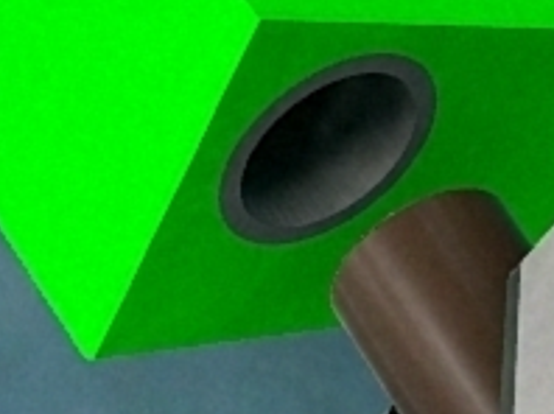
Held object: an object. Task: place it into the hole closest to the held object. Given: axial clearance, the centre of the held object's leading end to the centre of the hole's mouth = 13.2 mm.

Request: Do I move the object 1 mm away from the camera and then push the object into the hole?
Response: Not yet. Swing the object's back end 4.3° right, pivoting on its leading end. Then make that move, and guide it straight in.
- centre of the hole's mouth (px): (330, 152)
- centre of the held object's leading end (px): (418, 256)
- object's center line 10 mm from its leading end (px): (481, 352)
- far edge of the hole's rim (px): (363, 195)
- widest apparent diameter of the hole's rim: 205 px
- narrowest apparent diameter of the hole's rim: 114 px
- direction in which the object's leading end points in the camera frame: [-0.50, -0.77, 0.40]
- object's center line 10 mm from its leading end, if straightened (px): (489, 347)
